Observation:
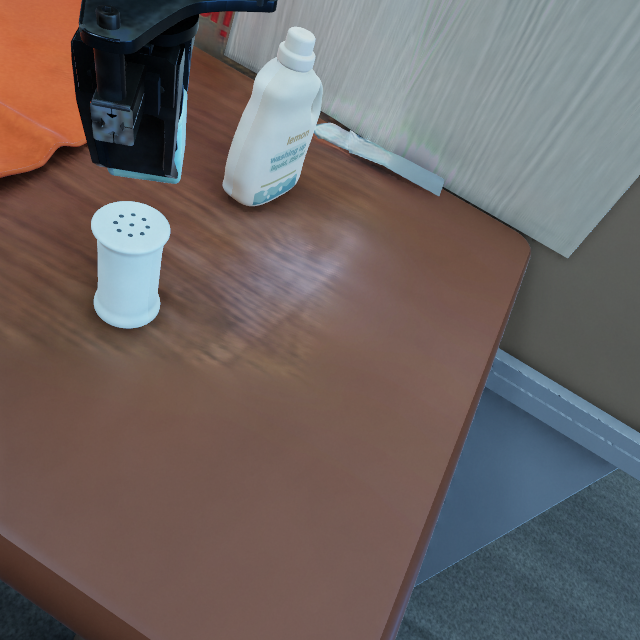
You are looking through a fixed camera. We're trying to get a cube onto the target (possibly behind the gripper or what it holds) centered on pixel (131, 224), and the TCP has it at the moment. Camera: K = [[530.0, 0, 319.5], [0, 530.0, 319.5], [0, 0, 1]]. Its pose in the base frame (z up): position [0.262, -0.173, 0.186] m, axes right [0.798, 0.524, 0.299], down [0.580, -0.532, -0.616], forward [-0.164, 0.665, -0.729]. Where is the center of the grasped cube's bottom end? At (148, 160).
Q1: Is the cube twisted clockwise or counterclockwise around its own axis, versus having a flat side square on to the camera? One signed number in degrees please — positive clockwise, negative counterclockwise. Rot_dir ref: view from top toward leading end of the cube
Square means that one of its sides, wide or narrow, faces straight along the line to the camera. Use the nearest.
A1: 8
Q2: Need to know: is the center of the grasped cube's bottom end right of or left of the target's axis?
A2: Right
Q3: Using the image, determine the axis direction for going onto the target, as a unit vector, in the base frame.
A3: [0.00, 0.00, -1.00]
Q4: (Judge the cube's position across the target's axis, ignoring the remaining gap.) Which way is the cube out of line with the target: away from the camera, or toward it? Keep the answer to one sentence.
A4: It is out of line away from the camera.
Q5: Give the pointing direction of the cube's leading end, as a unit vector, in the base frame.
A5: [0.04, 0.07, -1.00]
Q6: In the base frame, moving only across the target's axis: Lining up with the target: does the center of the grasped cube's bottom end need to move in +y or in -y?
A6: -y
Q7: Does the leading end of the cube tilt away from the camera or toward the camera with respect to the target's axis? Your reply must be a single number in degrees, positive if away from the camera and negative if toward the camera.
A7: 2
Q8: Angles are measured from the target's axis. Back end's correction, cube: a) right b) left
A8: a
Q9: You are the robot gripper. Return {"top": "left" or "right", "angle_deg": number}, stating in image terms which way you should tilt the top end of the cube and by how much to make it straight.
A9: {"top": "right", "angle_deg": 4}
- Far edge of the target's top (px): (133, 200)
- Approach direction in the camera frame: [-0.30, 0.62, 0.73]
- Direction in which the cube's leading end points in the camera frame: [-0.23, 0.60, 0.77]
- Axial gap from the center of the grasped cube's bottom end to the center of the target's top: 0.0249 m
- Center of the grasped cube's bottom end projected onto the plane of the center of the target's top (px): (144, 211)
